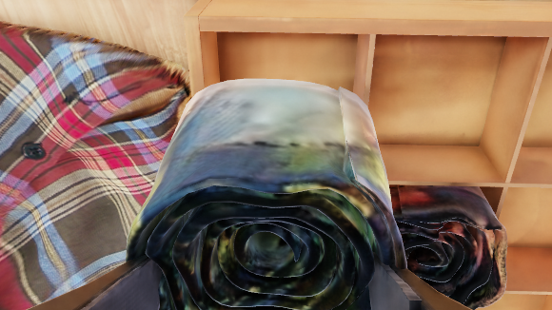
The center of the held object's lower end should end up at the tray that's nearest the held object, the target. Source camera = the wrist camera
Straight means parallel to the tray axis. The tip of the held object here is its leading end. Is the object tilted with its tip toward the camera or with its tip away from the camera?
It's tilted 6° with its tip toward the camera.
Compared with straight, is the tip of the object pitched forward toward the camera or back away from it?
The tip is pitched forward toward the camera.
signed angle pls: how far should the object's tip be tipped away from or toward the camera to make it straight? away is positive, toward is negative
+6°
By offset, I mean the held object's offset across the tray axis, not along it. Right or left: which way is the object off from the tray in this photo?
It's off to the left.
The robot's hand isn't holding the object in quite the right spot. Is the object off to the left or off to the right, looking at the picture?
It's off to the left.
